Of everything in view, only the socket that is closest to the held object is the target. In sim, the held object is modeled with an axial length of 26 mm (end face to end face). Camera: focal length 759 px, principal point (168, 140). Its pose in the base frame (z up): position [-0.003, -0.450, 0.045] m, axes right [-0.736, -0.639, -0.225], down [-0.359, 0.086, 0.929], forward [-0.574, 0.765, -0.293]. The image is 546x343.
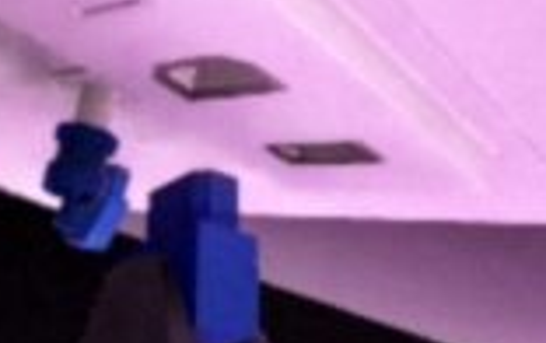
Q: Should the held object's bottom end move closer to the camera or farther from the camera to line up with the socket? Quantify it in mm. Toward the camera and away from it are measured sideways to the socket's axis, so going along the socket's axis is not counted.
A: closer, 2 mm

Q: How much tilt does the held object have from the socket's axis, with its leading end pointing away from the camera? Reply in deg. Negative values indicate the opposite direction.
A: 10

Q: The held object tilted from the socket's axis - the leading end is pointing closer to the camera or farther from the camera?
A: farther

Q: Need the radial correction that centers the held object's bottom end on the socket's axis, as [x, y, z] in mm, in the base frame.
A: [1.4, -1.1, 0.0]

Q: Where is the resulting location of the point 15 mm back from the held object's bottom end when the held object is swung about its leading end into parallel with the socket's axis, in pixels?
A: (169, 273)

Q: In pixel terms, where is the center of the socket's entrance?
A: (211, 78)

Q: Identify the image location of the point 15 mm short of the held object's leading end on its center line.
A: (186, 273)

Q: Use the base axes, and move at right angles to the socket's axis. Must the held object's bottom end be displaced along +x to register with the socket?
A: yes

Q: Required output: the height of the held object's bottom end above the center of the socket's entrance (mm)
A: 19 mm

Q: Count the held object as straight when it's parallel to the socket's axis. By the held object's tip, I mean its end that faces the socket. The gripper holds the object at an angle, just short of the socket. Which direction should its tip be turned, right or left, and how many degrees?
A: Right, 10 degrees

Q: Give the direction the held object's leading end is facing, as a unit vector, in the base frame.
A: [0.04, 0.24, -0.97]

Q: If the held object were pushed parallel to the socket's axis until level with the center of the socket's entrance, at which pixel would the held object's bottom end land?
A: (212, 83)

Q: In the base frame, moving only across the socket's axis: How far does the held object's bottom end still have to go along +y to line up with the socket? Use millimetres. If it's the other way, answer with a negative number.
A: -1

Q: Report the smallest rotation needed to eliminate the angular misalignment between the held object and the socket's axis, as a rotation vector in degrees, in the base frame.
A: [-14, 2, 0]

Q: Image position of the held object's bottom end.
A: (189, 187)

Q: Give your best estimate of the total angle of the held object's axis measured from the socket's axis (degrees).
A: 14 deg
